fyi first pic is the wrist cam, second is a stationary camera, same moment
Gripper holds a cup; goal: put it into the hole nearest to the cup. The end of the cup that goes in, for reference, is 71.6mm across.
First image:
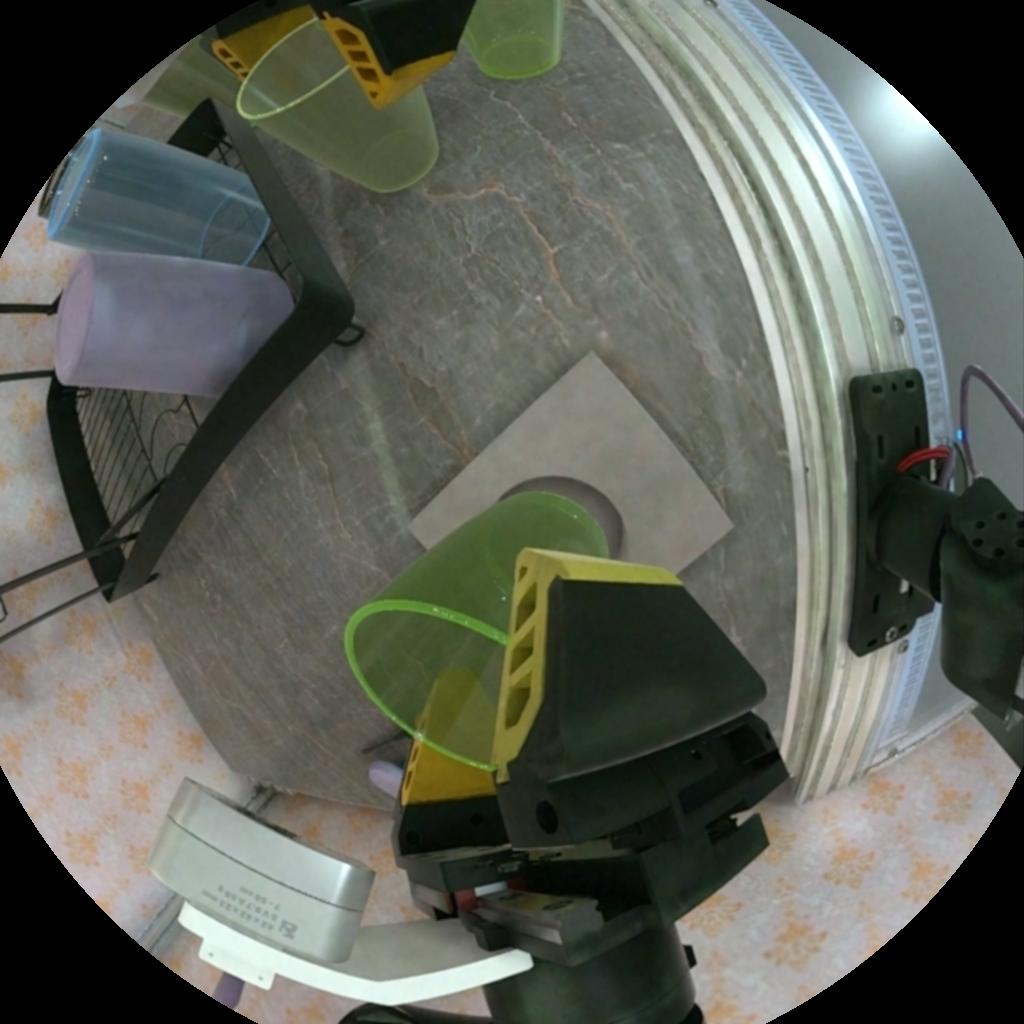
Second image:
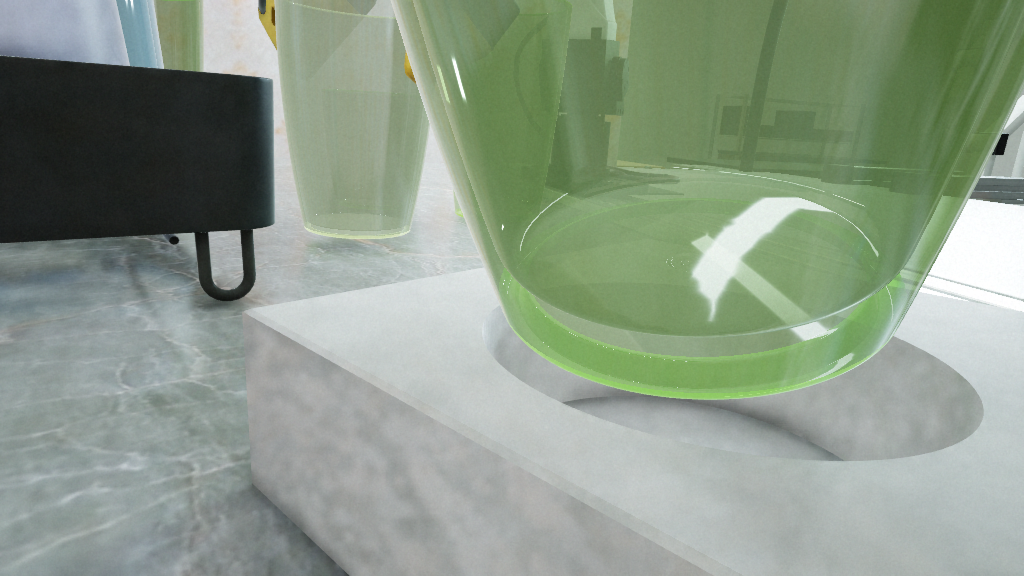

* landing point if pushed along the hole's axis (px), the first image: (545, 544)
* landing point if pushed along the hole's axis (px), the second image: (678, 333)
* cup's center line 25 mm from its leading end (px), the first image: (527, 582)
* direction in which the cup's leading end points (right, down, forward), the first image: [0.35, -0.45, 0.82]
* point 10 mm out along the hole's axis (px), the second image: (715, 282)
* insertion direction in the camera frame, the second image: [-0.06, 0.96, 0.26]
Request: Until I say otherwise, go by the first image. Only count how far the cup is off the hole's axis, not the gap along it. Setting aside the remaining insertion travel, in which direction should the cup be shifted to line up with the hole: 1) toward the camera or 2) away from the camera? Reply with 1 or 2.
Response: 2
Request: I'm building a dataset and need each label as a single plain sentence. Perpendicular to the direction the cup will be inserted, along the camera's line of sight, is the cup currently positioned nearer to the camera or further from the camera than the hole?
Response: It is positioned nearer to the camera.
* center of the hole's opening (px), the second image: (706, 340)
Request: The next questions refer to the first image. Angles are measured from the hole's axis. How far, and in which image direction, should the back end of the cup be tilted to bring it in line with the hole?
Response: 9° to the right
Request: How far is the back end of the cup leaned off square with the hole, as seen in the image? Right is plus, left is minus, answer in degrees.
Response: -9°
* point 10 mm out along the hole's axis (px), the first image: (551, 557)
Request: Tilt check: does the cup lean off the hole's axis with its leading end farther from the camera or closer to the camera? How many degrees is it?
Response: 16 deg closer
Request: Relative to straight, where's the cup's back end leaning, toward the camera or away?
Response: It's leaning away from the camera.
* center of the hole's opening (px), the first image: (553, 550)
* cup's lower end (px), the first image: (544, 550)
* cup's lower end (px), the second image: (685, 281)
